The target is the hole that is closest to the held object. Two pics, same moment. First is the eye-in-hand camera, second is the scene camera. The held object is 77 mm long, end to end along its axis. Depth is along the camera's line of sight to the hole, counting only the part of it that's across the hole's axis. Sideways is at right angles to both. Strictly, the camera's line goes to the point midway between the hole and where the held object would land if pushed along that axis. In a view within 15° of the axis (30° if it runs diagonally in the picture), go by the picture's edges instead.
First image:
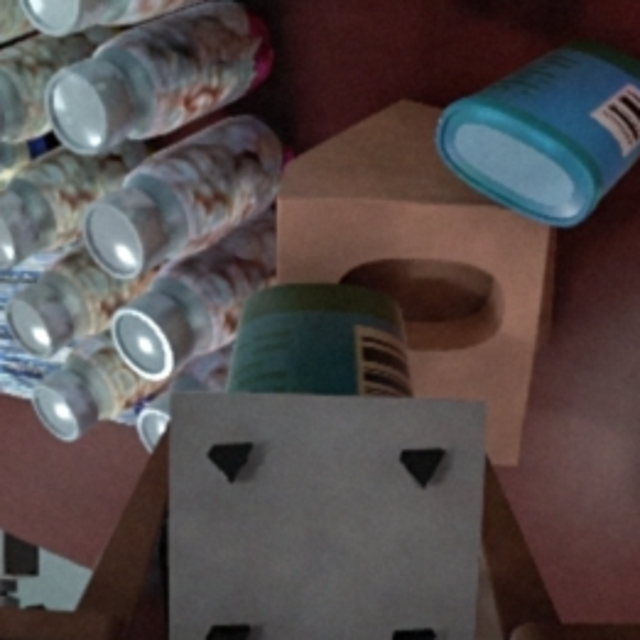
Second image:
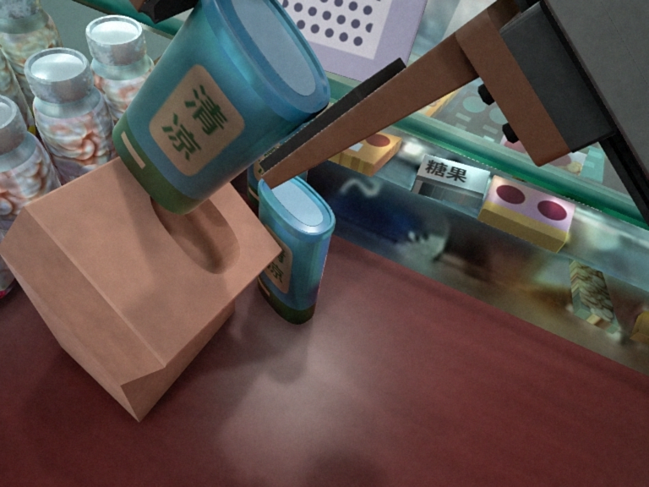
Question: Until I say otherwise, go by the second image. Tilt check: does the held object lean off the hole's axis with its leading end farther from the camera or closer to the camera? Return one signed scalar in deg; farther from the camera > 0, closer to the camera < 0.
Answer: 5
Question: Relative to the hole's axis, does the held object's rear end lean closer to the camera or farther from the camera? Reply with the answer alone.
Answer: Closer
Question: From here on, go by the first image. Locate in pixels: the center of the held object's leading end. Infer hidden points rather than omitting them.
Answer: (321, 322)
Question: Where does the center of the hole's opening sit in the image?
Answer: (420, 305)
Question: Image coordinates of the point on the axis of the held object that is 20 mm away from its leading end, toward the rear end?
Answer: (320, 362)
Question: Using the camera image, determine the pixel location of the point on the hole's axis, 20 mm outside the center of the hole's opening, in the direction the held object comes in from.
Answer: (427, 336)
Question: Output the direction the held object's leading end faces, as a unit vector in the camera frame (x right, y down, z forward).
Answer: [0.00, -0.60, 0.80]
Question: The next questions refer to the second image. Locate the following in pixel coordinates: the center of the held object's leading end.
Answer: (159, 166)
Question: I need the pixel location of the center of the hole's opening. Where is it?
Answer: (197, 224)
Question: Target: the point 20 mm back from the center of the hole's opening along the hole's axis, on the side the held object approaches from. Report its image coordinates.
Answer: (224, 203)
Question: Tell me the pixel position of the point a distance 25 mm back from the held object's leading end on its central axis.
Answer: (187, 135)
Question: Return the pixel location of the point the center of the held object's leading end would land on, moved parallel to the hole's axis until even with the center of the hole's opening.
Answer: (150, 175)
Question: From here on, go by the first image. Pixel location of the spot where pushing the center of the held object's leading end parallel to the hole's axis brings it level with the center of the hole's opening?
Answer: (321, 311)
